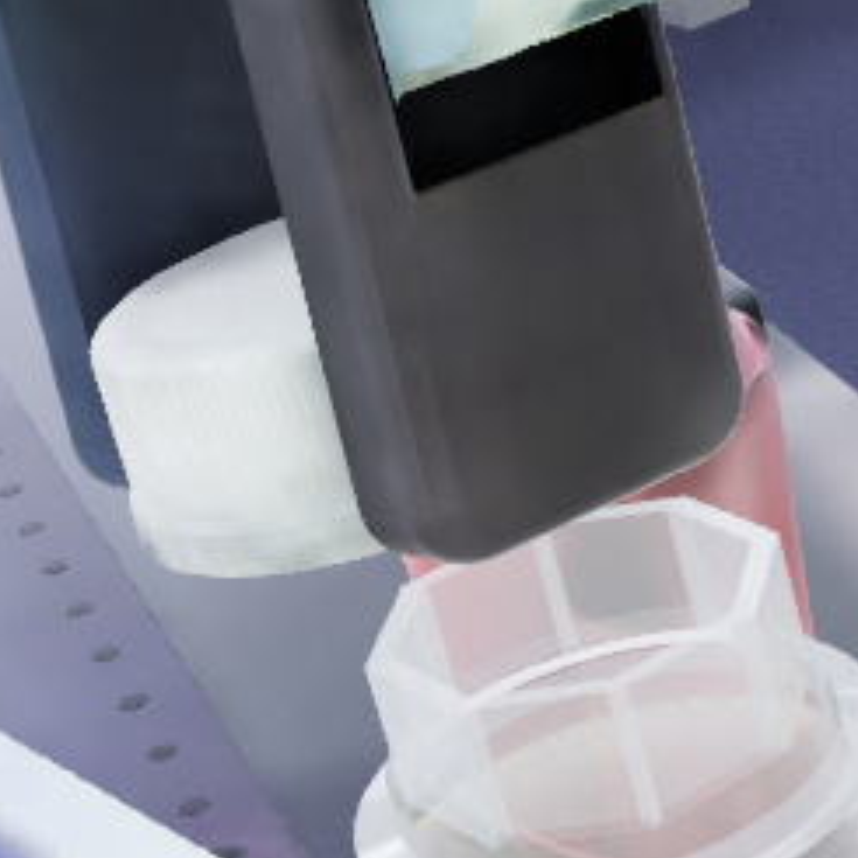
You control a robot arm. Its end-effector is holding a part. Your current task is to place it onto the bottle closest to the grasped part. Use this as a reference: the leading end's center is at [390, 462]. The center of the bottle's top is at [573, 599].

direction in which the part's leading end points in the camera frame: [0.26, 0.92, 0.30]
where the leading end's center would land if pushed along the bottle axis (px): [418, 558]
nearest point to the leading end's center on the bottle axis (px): [546, 499]
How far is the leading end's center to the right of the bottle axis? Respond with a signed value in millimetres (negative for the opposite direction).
-8
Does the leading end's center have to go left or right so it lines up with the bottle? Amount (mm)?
right, 8 mm
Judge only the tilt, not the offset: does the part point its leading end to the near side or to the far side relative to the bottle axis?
near side
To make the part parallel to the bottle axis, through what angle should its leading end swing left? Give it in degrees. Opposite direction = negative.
2
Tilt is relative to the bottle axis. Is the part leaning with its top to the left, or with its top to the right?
Top to the left
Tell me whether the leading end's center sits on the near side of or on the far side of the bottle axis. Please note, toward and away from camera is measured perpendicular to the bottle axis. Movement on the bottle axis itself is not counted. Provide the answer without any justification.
far side
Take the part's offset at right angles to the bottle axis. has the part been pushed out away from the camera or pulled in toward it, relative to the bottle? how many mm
pushed out away from the camera, 11 mm
